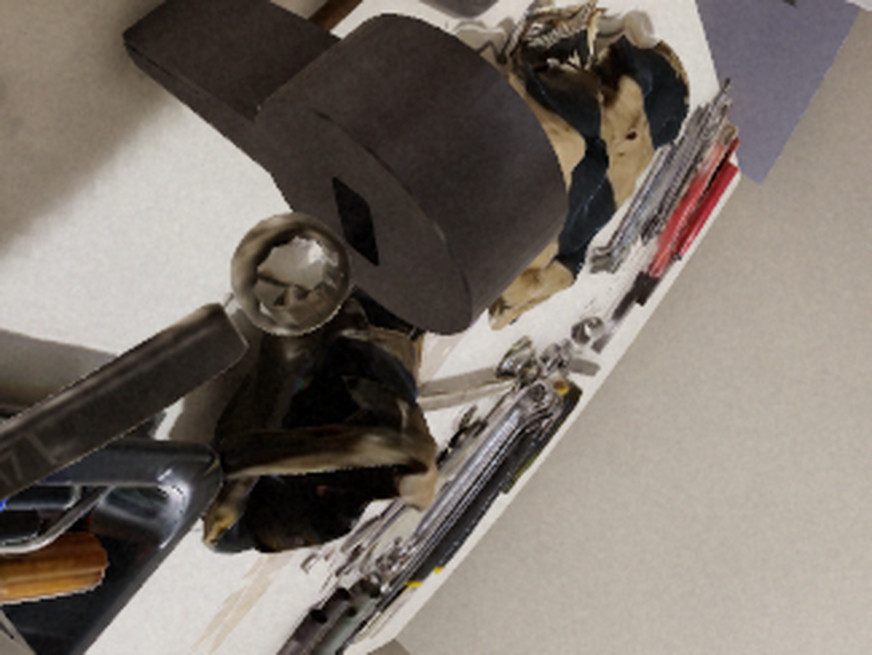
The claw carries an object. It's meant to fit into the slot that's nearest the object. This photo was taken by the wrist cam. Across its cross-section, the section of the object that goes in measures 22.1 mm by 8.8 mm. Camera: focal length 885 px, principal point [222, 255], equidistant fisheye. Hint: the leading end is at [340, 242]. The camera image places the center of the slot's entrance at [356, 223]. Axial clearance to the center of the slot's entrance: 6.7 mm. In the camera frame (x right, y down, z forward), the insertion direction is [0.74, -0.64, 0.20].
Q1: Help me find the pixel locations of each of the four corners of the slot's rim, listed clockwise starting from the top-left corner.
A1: [329, 172], [369, 202], [380, 270], [345, 242]

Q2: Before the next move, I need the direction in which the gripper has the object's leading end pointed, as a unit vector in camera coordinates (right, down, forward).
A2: [0.85, -0.52, 0.04]

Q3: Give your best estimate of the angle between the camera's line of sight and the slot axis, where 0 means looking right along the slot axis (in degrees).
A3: 71°

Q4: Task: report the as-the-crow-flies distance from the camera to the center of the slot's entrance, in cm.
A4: 17.1 cm

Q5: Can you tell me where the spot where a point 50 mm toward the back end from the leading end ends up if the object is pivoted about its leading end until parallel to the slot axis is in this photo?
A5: [135, 424]

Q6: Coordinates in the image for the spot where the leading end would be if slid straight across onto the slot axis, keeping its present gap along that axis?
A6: [331, 245]

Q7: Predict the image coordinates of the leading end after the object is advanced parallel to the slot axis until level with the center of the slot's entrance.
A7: [366, 219]

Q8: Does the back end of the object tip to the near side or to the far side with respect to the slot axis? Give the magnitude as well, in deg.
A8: far side, 8°

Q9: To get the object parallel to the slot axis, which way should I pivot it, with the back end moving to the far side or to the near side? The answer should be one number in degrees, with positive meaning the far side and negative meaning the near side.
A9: -8

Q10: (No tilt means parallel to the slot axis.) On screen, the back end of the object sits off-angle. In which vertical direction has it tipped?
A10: Up

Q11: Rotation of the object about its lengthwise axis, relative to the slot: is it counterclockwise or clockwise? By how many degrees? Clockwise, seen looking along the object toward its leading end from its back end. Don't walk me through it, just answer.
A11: counterclockwise, 30°

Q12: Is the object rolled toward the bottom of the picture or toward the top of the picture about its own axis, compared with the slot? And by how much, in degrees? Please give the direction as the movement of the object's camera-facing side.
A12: up, 30°

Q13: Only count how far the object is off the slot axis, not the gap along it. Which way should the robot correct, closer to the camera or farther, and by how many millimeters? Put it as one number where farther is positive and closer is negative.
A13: +5.5 mm

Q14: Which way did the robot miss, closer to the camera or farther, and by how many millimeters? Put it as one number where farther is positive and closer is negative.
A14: -5.5 mm
